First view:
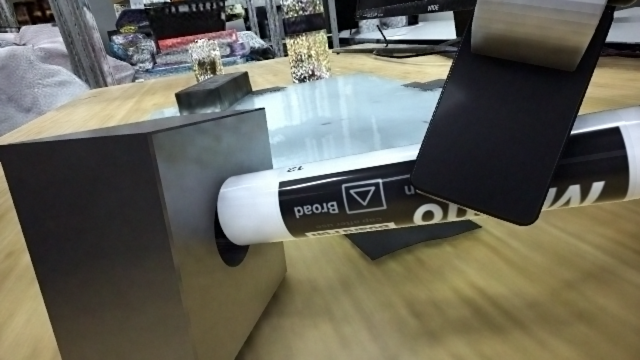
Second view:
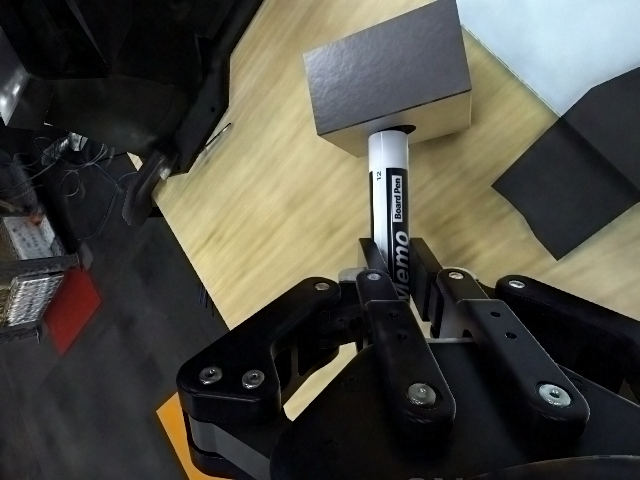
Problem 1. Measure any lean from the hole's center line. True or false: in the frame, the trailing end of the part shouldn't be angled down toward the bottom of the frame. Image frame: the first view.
False

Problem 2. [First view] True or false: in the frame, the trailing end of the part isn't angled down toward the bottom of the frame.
True

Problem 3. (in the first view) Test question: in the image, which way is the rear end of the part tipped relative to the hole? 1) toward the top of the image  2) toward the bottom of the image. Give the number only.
1

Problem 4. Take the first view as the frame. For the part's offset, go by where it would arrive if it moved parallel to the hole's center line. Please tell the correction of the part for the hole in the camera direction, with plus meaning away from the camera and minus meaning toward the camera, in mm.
+3.0 mm

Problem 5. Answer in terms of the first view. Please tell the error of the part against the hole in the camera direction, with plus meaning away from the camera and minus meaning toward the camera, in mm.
-3.0 mm

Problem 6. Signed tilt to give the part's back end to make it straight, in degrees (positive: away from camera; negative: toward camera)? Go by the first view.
+10°

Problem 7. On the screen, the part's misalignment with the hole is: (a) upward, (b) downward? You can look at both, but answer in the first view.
(a) upward

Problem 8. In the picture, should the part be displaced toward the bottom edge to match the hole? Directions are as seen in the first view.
Yes
